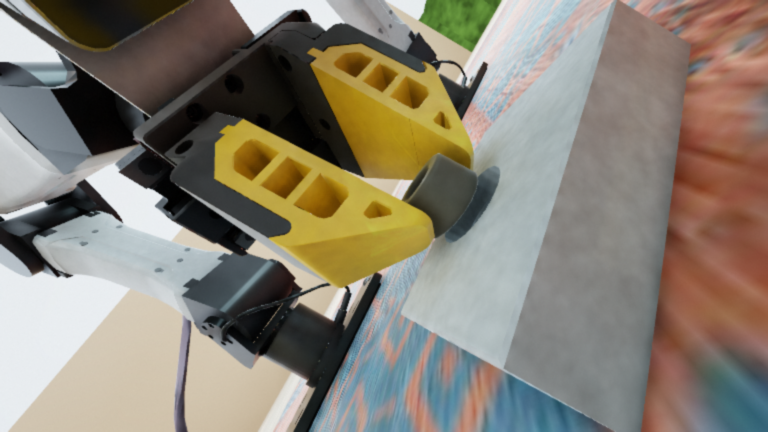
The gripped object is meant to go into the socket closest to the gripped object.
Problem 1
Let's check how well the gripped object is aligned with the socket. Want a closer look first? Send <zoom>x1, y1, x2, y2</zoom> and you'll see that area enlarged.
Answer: <zoom>370, 160, 510, 300</zoom>
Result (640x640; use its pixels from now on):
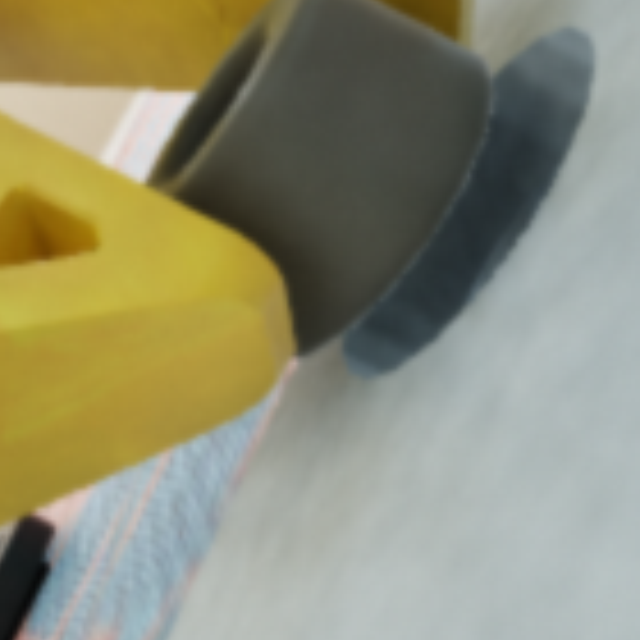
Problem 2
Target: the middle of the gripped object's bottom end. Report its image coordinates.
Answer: [374, 214]
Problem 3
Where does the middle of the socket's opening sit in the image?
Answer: [455, 203]
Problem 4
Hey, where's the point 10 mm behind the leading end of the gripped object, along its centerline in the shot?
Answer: [257, 137]
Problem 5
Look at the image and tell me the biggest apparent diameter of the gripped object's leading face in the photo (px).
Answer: 371
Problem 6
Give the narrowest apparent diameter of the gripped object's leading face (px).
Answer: 117
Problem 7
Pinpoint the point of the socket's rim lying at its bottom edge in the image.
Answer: [347, 370]
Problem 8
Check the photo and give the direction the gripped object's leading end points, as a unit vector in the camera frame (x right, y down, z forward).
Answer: [0.84, 0.53, 0.11]
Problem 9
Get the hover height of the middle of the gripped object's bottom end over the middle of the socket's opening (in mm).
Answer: 3.0
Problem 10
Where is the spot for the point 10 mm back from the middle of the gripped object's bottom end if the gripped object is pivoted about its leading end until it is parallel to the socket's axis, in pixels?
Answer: [251, 144]
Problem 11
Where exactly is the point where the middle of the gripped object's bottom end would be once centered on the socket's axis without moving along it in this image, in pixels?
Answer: [416, 181]
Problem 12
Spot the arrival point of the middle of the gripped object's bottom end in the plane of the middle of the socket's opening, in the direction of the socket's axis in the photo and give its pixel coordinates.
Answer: [410, 235]
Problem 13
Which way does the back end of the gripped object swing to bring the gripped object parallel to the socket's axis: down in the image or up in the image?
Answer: Down
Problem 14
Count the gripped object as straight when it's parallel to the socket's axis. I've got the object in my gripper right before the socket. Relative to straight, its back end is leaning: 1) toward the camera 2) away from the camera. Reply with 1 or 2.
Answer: 1
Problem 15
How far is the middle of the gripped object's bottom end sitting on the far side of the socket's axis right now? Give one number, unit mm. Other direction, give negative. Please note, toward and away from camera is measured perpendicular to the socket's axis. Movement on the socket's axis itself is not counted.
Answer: +4.8
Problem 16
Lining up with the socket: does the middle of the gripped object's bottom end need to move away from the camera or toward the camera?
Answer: Toward
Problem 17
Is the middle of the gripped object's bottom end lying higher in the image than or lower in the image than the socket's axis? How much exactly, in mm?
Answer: 3.4 mm lower
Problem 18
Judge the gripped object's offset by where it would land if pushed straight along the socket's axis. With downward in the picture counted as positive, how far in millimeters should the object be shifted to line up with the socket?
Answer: -3.4 mm
